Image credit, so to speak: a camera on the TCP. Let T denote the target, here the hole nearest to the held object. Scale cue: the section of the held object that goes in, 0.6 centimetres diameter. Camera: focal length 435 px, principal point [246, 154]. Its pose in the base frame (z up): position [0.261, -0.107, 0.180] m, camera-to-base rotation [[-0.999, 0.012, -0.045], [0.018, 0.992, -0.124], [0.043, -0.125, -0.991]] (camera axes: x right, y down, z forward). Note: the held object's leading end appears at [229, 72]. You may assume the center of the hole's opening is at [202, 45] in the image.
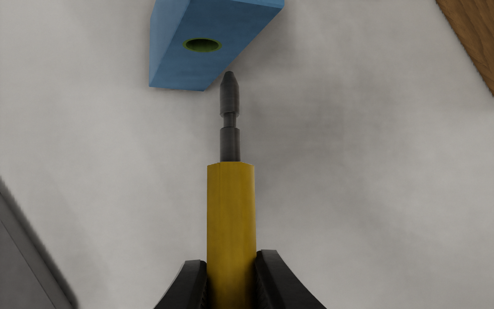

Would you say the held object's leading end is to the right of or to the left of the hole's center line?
right
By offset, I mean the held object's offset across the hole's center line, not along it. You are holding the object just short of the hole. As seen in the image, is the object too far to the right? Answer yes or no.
Yes
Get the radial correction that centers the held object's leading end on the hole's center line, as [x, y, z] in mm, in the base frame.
[8.2, -0.1, -0.7]
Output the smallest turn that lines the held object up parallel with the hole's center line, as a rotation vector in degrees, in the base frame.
[-9, 0, 0]
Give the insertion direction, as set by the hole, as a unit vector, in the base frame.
[-0.01, -1.00, 0.00]
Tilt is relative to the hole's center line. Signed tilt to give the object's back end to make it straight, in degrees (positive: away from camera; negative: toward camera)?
+9°
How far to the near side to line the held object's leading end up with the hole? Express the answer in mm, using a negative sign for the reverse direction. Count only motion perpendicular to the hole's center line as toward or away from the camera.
-0.9
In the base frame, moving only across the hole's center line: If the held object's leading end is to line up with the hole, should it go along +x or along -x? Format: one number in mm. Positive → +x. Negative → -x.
8.2
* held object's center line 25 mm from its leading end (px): [230, 152]
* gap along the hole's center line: 8.7 mm
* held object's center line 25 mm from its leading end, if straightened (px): [229, 155]
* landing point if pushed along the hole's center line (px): [229, 44]
